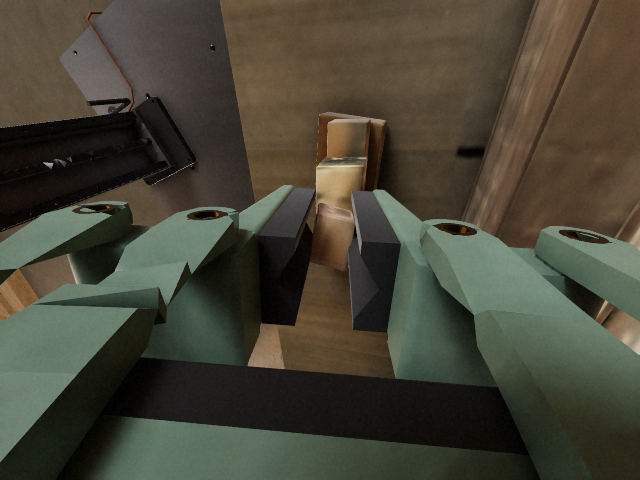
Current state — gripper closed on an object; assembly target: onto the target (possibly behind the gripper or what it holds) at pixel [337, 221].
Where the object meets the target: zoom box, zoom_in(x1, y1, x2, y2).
zoom_in(190, 110, 390, 310)
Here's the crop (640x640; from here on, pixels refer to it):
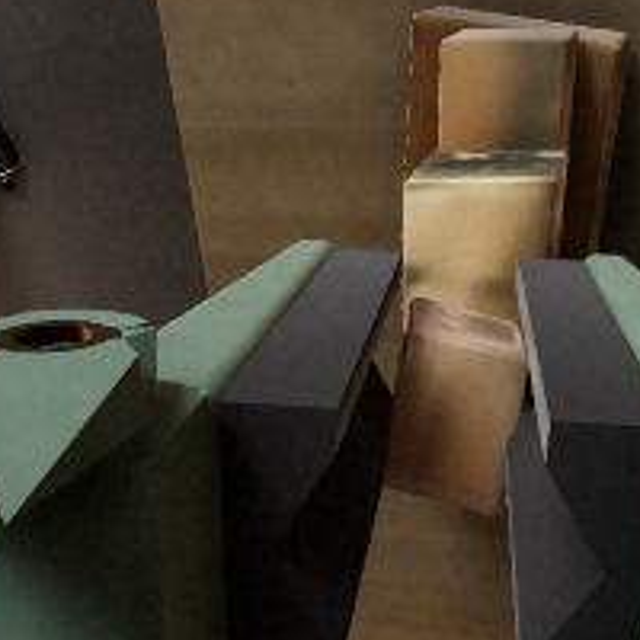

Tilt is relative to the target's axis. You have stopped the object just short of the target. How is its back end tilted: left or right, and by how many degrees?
Right, 7.3°

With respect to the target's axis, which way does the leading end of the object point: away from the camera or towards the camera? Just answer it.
Away

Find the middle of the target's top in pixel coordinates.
[471, 356]

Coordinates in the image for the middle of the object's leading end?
[456, 386]

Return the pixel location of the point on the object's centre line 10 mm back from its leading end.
[454, 419]

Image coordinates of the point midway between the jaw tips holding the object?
[454, 350]

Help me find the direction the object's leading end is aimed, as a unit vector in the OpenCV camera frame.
[0.07, -0.40, 0.92]

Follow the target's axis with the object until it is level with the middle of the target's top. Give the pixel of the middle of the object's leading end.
[470, 355]

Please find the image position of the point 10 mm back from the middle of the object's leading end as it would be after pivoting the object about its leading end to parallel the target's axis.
[438, 427]

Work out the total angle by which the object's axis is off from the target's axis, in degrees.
12.5°
